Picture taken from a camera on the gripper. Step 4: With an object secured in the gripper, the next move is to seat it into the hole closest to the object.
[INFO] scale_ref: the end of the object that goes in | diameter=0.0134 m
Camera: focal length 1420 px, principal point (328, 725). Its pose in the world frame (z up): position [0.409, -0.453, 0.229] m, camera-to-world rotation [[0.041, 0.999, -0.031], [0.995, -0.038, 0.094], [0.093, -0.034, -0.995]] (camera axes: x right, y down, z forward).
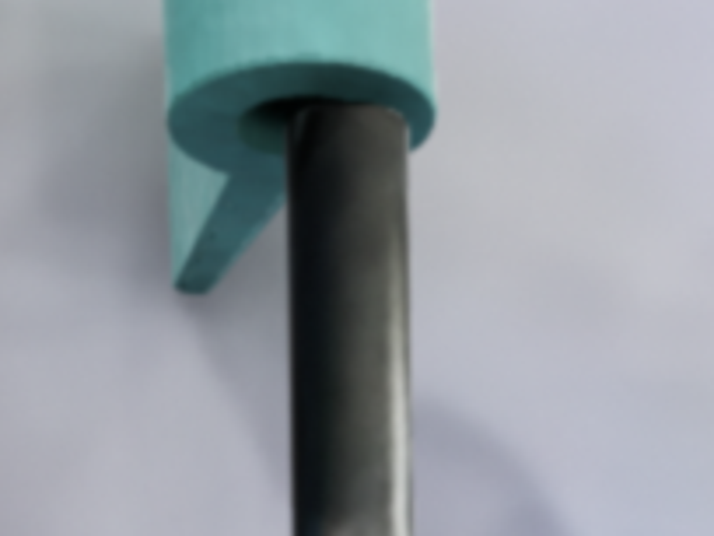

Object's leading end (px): (346, 123)
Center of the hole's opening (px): (302, 127)
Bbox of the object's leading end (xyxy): [284, 99, 407, 145]
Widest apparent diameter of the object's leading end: 124 px
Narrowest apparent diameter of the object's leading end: 47 px
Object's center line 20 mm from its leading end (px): (349, 311)
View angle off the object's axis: 70°
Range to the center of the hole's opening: 17.1 cm
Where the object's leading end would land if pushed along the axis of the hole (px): (345, 108)
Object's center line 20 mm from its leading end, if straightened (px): (353, 306)

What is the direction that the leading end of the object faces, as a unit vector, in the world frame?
[-1.00, 0.02, 0.08]

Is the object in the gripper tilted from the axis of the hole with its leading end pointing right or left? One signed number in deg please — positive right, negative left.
1

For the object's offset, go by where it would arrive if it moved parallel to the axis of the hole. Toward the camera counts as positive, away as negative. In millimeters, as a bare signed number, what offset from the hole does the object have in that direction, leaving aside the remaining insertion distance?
3.9

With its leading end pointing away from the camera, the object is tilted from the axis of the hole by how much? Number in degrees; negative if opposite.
-4

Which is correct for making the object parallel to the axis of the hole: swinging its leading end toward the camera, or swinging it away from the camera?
Away

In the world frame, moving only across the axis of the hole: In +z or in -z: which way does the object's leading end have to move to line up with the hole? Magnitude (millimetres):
4.4 mm -z

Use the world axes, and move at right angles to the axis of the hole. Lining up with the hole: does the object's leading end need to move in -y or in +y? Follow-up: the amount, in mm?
4.3 mm -y

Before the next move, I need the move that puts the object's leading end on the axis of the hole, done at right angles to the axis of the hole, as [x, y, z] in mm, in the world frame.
[0.0, -4.3, -4.4]

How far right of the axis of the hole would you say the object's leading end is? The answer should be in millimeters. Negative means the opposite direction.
4.8

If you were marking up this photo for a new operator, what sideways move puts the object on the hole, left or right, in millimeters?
Left, 4.8 mm
